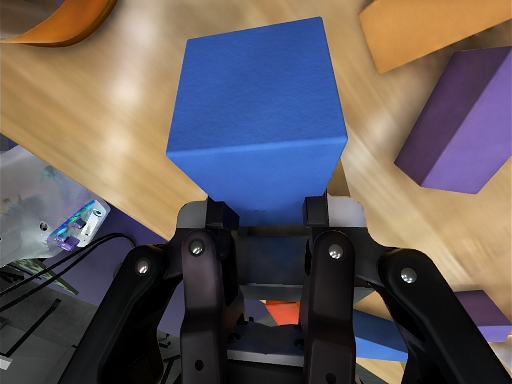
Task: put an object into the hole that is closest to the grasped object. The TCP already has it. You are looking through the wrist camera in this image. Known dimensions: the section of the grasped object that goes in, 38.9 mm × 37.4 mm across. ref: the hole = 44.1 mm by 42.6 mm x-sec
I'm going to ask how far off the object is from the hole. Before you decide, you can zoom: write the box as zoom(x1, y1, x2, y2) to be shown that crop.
zoom(90, 0, 380, 290)
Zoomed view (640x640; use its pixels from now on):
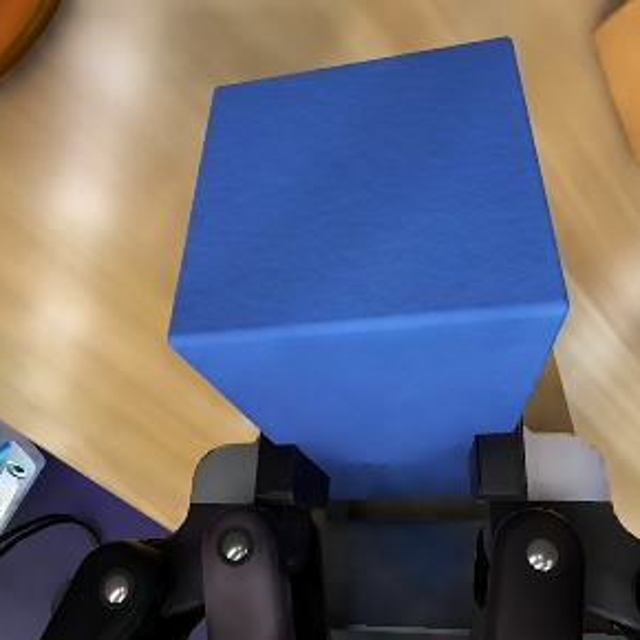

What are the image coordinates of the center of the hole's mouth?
x=410, y=444

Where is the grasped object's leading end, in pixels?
x=403, y=426

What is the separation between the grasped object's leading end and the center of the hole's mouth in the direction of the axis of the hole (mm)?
5 mm

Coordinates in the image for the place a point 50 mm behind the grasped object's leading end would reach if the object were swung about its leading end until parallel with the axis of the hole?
x=374, y=256

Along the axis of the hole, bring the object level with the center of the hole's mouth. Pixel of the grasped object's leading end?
x=405, y=437

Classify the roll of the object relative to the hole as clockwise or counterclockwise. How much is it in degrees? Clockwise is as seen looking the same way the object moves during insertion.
counterclockwise, 2°

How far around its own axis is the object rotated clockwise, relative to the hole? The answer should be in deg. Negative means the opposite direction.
-2

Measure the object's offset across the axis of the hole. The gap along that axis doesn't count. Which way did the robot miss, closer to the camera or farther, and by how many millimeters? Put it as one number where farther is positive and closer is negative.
+2 mm

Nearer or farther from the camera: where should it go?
nearer

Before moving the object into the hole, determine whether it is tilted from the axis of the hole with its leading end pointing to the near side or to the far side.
far side

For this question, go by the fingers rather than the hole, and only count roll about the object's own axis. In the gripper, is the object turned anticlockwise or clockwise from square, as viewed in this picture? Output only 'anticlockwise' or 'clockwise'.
anticlockwise

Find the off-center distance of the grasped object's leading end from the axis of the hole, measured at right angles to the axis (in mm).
3 mm
